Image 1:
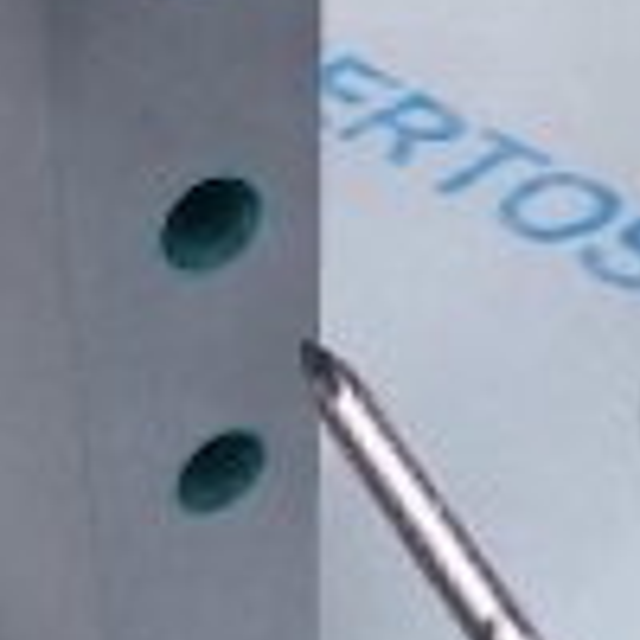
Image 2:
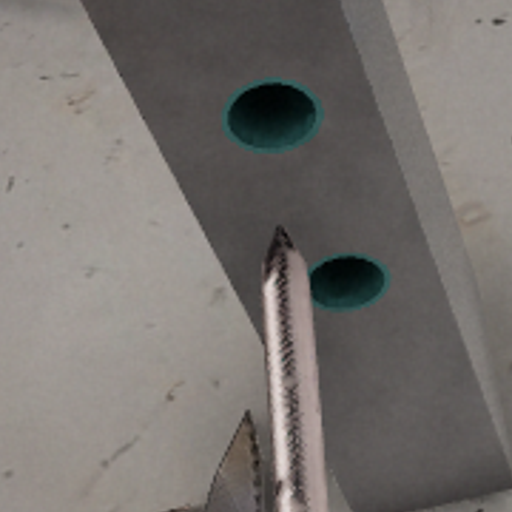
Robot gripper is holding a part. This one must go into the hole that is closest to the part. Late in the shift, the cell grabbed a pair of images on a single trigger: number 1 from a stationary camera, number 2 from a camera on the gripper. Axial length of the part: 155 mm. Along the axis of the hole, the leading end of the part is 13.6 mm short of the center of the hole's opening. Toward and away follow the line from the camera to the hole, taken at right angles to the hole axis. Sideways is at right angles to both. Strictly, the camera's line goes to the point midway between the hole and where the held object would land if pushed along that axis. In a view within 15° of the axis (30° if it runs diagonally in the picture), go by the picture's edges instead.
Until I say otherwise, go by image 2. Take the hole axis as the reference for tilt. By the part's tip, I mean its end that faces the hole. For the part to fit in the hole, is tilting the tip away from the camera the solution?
Yes
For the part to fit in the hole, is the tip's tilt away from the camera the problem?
No
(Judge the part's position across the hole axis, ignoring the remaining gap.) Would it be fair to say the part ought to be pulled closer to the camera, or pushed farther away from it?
pulled
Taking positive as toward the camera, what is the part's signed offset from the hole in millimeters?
-2 mm
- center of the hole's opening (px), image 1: (211, 225)
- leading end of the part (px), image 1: (305, 343)
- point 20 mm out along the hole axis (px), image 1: (363, 366)
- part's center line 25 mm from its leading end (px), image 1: (487, 609)
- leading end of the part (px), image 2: (280, 228)
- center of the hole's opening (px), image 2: (272, 117)
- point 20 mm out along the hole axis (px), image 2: (283, 260)
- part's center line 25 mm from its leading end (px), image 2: (296, 471)
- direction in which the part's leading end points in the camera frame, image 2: [-0.05, -0.90, 0.43]
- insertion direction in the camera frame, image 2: [-0.05, -0.78, 0.63]
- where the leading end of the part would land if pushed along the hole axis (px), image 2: (273, 133)
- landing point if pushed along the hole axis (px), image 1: (206, 249)
